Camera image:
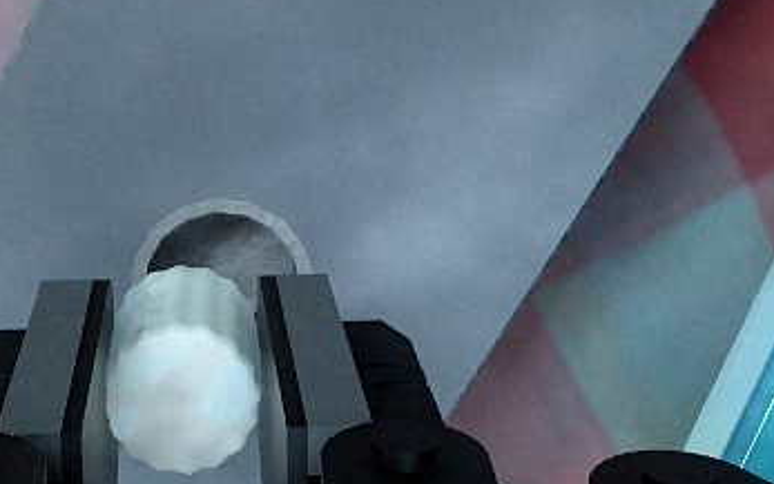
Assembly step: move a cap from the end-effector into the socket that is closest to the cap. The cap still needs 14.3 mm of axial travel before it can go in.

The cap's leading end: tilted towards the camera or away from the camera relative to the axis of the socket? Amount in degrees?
Away, 4 degrees
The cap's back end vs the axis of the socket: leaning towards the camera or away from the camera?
Towards
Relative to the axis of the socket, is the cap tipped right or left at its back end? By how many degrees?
0 degrees
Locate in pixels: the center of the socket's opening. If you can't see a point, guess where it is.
(222, 285)
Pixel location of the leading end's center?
(185, 334)
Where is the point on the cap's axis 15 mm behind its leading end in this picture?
(182, 387)
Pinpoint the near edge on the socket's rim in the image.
(225, 211)
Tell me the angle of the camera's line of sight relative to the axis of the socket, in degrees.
22 degrees
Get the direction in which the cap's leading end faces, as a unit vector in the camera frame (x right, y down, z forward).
[0.00, -0.16, 0.99]
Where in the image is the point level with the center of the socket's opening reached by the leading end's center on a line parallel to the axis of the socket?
(189, 282)
